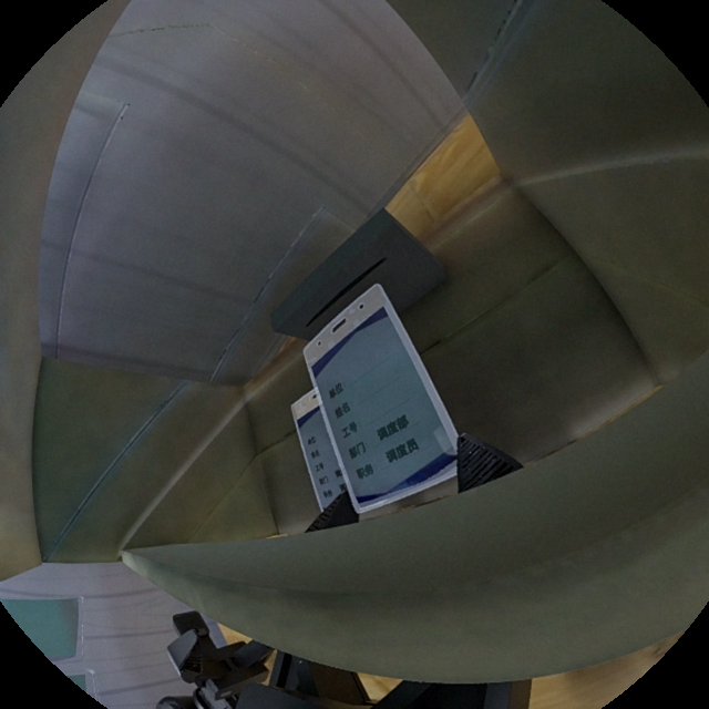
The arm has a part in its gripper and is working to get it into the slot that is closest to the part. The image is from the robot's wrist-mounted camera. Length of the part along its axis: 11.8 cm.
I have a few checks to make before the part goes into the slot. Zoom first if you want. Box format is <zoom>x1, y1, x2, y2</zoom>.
<zoom>140, 70, 570, 500</zoom>
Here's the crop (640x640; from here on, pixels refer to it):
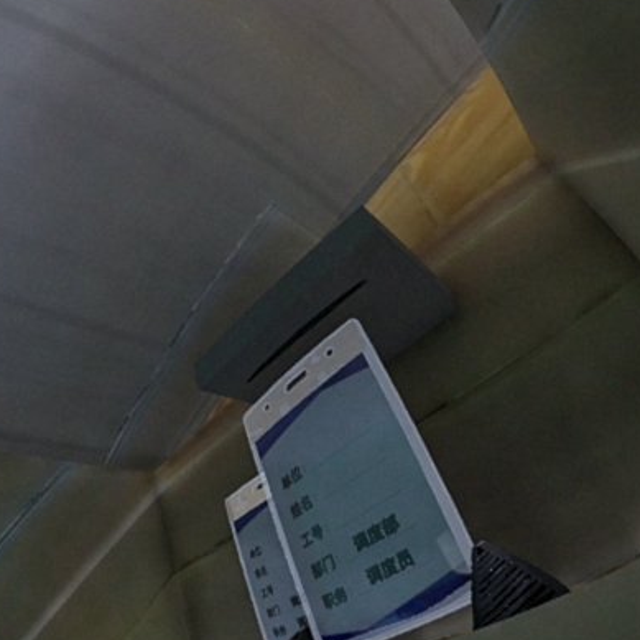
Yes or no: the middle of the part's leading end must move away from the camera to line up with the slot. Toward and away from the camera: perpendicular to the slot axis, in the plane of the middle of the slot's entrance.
No
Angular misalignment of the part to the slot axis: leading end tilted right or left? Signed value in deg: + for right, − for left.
-2
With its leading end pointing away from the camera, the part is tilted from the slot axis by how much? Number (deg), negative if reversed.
3
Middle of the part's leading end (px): (292, 369)
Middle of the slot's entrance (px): (299, 333)
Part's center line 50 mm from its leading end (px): (331, 467)
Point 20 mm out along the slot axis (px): (313, 369)
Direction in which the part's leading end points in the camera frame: [-0.33, -0.81, 0.48]
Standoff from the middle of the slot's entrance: 10.3 mm
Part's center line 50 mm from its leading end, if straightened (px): (328, 470)
